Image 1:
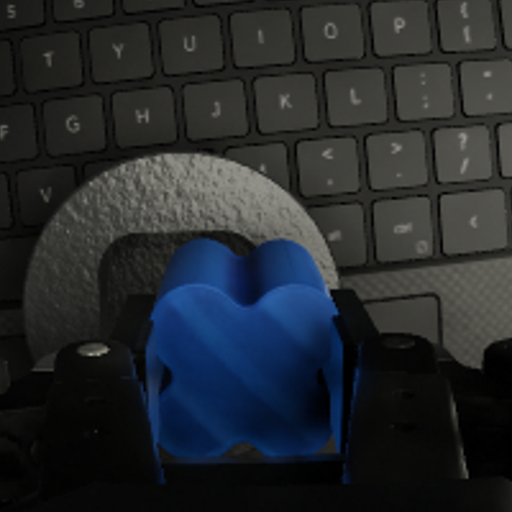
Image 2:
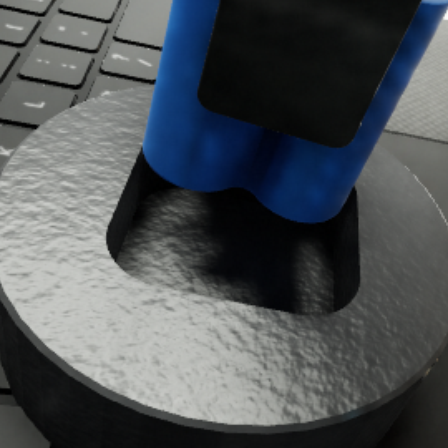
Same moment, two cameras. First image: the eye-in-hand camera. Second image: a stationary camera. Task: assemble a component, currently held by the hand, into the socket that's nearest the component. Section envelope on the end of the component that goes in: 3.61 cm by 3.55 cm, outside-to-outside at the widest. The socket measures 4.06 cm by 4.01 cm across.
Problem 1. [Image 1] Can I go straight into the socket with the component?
Not yet. Tilt the component's tail end 5° up in the image, pivoting on its leading end. Move the component 14.3 mm left. Then push it straight in.
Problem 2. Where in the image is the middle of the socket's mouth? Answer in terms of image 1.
(181, 314)
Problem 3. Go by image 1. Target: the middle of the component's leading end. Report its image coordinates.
(241, 312)
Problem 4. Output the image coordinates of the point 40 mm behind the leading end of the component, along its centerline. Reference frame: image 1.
(245, 373)
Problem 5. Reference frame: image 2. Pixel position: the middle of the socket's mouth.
(245, 209)
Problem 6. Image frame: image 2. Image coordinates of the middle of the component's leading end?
(253, 142)
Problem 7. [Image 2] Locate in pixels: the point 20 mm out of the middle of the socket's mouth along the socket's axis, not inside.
(269, 114)
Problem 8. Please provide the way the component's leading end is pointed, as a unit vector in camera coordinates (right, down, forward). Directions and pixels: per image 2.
[-0.33, 0.70, 0.63]
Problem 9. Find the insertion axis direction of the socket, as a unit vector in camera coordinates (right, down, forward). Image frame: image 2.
[-0.26, 0.73, 0.64]
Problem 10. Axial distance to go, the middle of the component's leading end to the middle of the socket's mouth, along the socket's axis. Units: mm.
3.9 mm
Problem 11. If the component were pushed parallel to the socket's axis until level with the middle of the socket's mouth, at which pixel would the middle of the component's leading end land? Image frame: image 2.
(249, 158)
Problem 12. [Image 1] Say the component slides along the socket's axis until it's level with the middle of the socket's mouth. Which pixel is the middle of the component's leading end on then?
(240, 309)
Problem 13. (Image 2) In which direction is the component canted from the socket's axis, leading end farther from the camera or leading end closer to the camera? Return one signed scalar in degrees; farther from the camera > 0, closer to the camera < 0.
1
